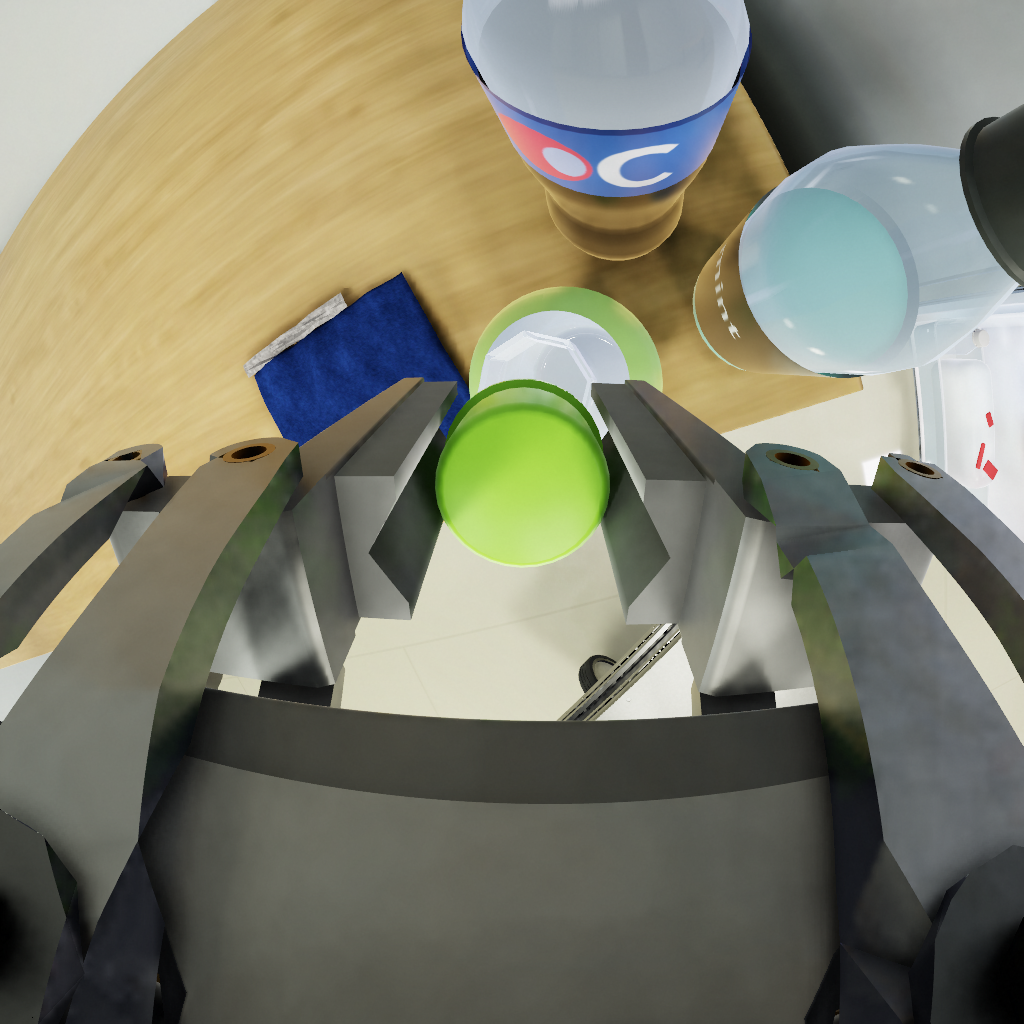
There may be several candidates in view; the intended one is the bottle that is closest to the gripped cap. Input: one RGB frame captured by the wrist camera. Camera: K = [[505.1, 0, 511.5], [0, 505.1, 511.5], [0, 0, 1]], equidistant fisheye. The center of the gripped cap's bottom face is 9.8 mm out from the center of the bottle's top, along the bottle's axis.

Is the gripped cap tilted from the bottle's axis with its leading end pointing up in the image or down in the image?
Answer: up

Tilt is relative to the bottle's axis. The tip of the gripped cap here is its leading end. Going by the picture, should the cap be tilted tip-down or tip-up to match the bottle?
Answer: tip-down

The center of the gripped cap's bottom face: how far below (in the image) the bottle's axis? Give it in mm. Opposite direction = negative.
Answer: +13.7

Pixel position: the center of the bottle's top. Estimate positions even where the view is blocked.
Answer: x=533, y=389

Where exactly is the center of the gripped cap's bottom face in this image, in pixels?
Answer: x=523, y=456

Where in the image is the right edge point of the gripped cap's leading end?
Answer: x=602, y=456

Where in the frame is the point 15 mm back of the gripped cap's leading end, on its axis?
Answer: x=522, y=478

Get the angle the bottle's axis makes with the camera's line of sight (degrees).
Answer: 9

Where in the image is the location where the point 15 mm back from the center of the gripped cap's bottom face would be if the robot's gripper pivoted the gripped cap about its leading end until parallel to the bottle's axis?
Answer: x=509, y=470

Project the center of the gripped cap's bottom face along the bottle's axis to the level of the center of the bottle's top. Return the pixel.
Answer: x=531, y=449
